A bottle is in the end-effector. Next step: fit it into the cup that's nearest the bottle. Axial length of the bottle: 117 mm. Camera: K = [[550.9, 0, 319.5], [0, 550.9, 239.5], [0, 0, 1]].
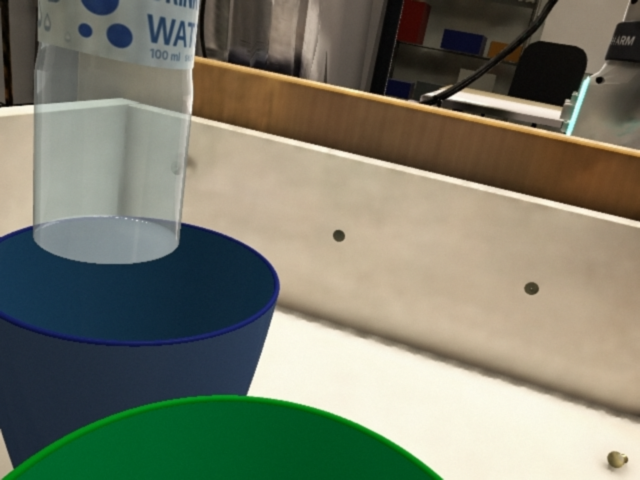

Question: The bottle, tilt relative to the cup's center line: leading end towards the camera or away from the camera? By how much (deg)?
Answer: 1 degree towards
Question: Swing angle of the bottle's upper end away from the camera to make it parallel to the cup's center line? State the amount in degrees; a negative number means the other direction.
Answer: -1
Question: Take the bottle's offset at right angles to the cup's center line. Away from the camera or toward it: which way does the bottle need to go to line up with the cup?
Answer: toward
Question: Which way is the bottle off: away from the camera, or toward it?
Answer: away
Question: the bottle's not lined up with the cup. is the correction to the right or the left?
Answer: to the right
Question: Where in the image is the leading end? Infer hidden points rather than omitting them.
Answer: [109, 240]
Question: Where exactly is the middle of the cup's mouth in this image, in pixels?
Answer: [137, 265]
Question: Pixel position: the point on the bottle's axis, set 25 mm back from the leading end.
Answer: [113, 152]
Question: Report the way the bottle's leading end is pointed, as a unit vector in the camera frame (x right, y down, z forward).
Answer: [-0.17, 0.93, 0.32]
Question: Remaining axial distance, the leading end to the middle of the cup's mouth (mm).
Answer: 3.1 mm
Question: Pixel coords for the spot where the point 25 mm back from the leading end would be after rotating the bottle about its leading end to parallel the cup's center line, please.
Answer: [113, 152]
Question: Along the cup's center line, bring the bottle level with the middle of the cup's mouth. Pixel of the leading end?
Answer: [108, 250]
